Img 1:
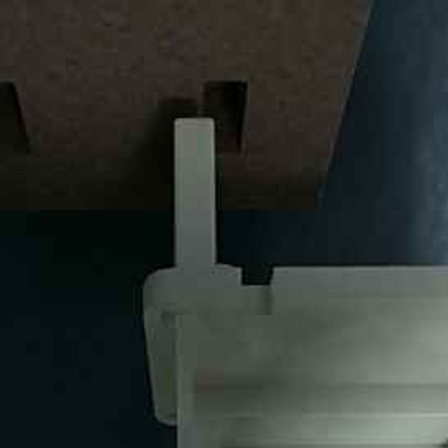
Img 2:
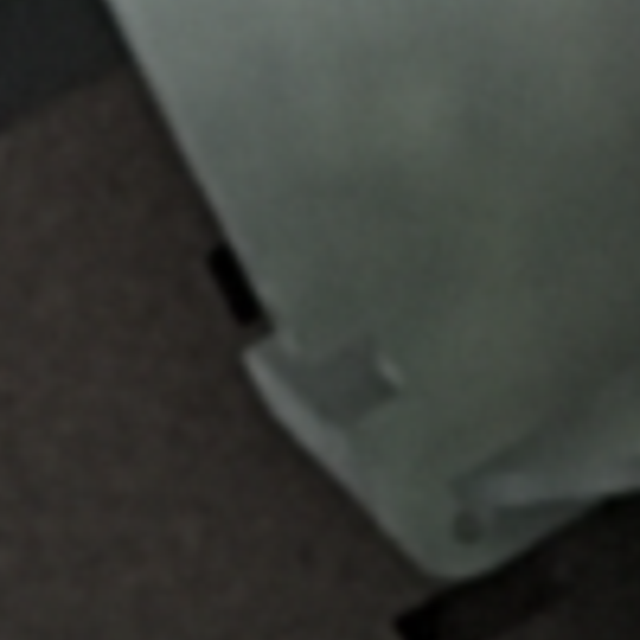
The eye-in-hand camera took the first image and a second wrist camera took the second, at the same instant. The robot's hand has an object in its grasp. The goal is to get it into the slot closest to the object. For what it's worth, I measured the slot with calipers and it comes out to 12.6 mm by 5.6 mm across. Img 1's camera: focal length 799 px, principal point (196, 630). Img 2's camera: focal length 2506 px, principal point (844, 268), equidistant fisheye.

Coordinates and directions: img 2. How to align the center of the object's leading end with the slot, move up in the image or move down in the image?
Up
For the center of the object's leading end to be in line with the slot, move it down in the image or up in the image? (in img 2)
Up
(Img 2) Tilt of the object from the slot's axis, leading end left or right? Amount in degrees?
1.5° left
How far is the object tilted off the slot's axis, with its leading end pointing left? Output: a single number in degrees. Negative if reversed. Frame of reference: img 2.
1.5
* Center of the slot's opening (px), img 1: (223, 119)
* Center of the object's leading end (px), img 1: (193, 150)
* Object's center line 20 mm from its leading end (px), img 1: (195, 294)
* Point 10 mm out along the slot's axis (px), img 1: (225, 187)
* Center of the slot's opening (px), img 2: (306, 245)
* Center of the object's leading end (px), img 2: (337, 334)
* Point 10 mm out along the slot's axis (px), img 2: (351, 284)
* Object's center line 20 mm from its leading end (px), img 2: (450, 432)
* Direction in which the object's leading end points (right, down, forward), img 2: [-0.49, -0.25, 0.83]
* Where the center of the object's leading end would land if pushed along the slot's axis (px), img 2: (312, 311)
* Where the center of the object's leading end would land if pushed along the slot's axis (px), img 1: (192, 110)
